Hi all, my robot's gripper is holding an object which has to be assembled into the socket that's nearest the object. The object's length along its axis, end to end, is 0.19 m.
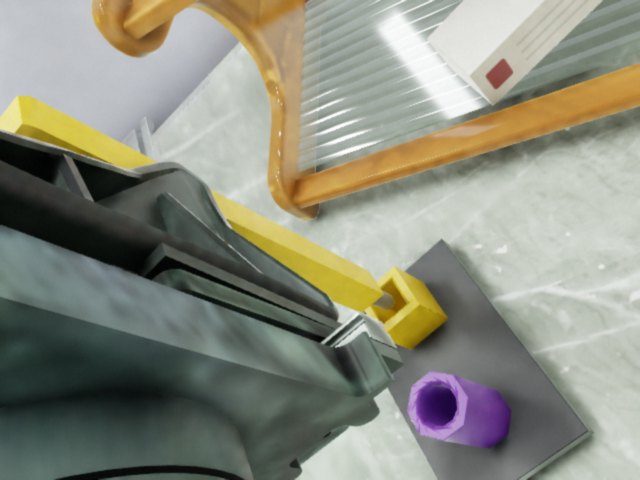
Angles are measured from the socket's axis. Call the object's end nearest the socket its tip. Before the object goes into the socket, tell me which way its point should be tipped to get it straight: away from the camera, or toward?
Toward

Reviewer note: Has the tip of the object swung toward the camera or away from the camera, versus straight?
The tip has swung 2° away from the camera.

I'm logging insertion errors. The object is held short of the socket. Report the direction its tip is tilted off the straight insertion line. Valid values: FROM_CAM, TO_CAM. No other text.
FROM_CAM

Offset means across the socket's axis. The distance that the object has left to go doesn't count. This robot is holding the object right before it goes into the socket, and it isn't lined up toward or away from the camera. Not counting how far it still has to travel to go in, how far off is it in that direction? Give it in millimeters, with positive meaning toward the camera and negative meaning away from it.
+3 mm

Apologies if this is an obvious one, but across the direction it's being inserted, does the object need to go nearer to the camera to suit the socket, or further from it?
further

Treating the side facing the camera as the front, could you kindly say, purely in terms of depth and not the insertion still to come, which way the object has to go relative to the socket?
Toward the back
